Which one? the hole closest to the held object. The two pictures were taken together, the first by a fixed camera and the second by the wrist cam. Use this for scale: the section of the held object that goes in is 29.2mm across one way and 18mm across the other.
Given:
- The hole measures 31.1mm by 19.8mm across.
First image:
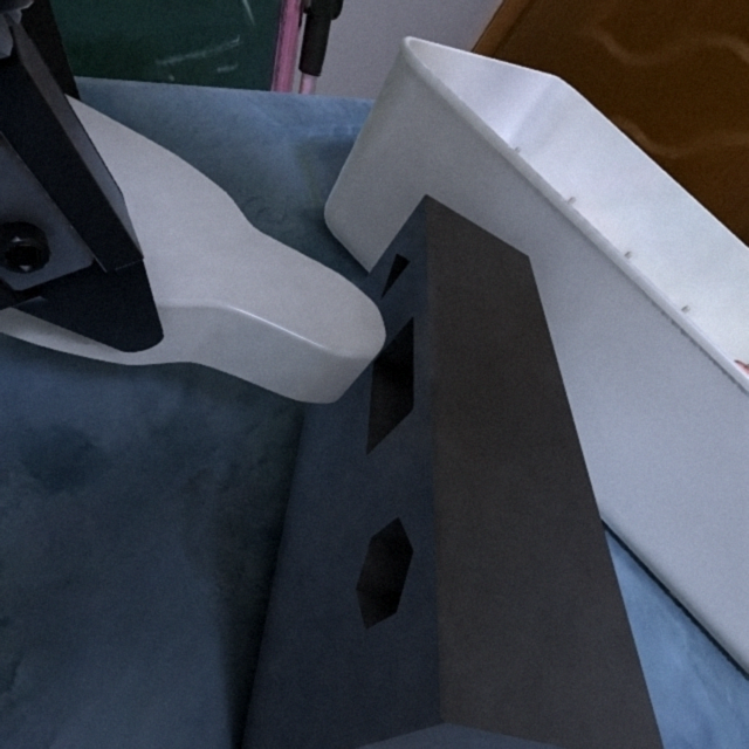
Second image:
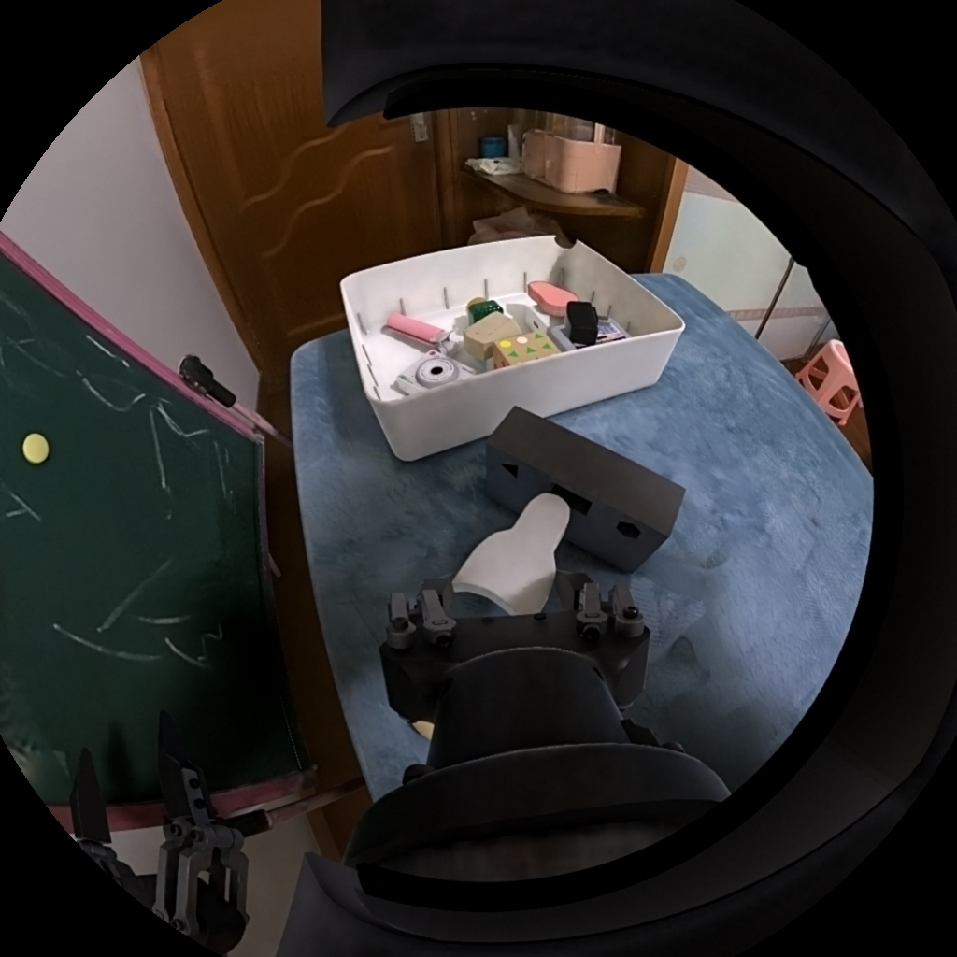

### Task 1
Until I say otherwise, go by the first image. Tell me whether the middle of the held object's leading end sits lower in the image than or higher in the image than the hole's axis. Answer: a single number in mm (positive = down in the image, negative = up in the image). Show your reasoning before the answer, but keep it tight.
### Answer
Leading end at (368, 358), hole at (390, 382)
Gap along the axis ≈ 5.8 mm
Pushed straight in, it lands at (388, 367)
Its miss has a component of 12.9 px up in the image
Scale that way ≈ 4.08 px/mm
Offset = 12.9 / 4.08 = 3.2 mm
Answer: -3.2

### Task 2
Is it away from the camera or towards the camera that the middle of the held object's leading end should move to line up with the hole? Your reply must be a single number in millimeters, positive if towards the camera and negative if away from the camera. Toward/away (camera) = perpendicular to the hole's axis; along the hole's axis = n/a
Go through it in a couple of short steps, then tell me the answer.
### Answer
The first image: leading end at (368, 358), hole at (390, 382)
The second image: leading end at (556, 502), hole at (569, 499)
Let g be the gap along the axis, d the offset away from the first image's camera, and s the offset downward in the first image
s ≈ -3.2 mm
In the first image it looks 7.6 mm out along the axis: 0.93 g + 0.36 d = 7.6
In the second image it looks -6.5 mm across the axis (right is positive): -0.69 d + 0.73 s = -6.5
Solving: g = 5.8 mm, d = 6.0 mm
Answer: +6.0

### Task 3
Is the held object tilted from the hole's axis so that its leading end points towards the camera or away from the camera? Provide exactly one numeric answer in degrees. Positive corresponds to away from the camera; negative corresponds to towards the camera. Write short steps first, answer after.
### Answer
If it were straight, the held object would be seen about 72° from end-on
It's seen about 72° from end-on
Its back end leans 72 - 72 = 0°
Answer: 0

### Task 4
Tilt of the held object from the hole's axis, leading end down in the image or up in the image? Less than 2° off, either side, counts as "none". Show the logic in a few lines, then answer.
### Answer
Leading end at (368, 358)
50 mm back along its center line: (170, 261)
If it were straight, that would be at (168, 265)
The difference has a component of 4.7 px up in the image
At about 4.64 px/mm, that's 4.7 / 4.64 = 1.0 mm
Its back end leans asin(1.0 / 50) = 1° that way, so its leading end points down in the image
Answer: none

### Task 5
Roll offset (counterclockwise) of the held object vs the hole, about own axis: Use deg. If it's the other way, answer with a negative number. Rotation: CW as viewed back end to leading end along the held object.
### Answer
+1
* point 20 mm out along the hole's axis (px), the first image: (316, 348)
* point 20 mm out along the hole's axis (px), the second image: (556, 521)
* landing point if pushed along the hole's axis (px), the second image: (560, 496)

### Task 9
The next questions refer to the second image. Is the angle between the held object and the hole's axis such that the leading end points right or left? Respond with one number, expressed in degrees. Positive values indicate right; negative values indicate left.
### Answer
+1

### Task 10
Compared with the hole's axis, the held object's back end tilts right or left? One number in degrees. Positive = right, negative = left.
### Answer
-1
